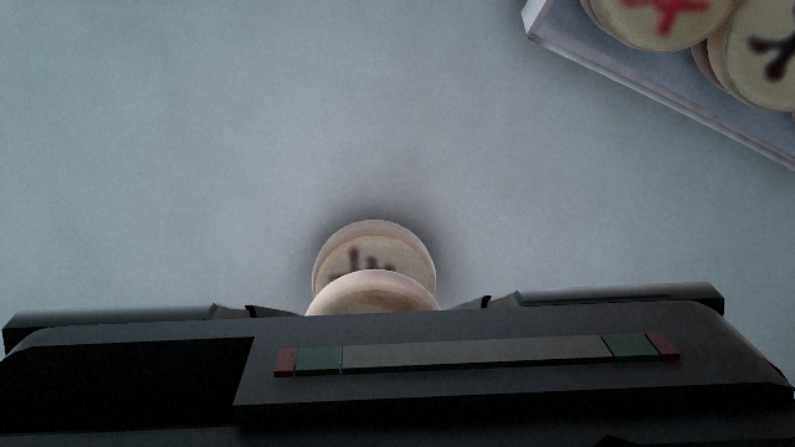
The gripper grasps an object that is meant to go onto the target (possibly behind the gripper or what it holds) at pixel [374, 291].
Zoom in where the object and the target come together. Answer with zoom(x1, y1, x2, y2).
zoom(200, 120, 490, 410)
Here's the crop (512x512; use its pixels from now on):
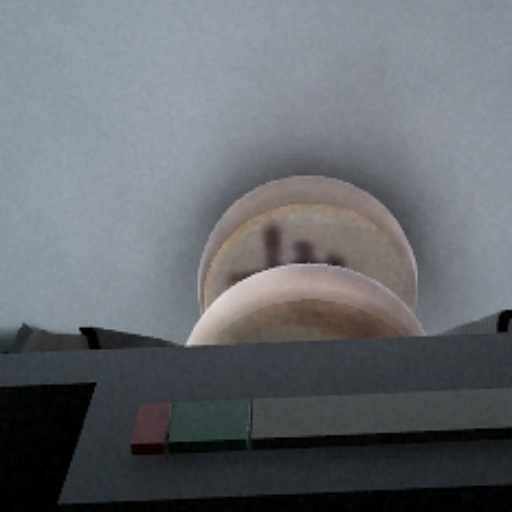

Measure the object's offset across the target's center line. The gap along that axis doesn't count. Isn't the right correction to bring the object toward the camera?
No

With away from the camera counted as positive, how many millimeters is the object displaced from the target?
-3.9 mm

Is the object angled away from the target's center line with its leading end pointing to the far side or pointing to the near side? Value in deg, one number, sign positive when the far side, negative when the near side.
1
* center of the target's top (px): (308, 303)
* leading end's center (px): (307, 375)
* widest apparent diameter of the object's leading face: 252 px
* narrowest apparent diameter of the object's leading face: 227 px
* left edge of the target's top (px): (200, 307)
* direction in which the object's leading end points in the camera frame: [-0.03, -0.33, 0.94]
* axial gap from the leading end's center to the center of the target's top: 26.4 mm
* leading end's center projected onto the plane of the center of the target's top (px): (304, 273)
